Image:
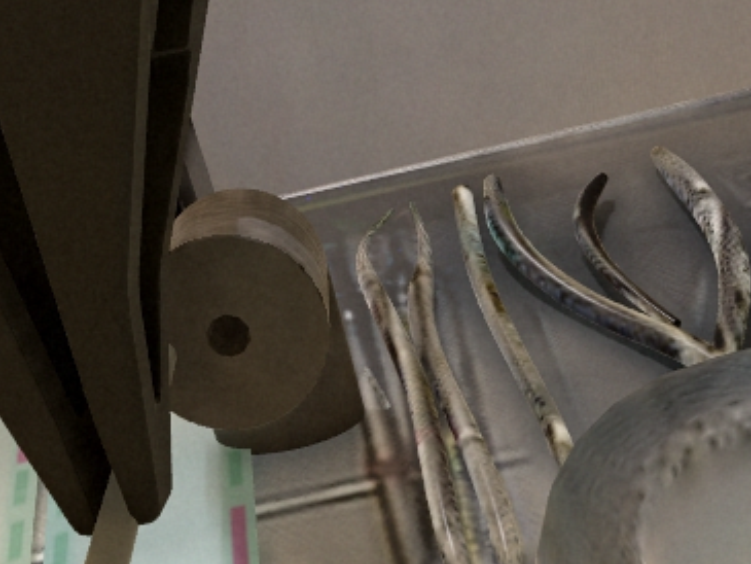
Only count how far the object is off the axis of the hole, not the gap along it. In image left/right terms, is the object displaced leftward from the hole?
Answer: Yes

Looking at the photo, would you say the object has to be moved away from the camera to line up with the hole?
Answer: No

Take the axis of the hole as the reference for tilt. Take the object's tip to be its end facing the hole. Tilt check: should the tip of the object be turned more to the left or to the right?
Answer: right

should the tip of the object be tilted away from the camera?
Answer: yes

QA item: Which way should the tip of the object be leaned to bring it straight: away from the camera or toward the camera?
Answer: The tip should be leaned 3° away from the camera.
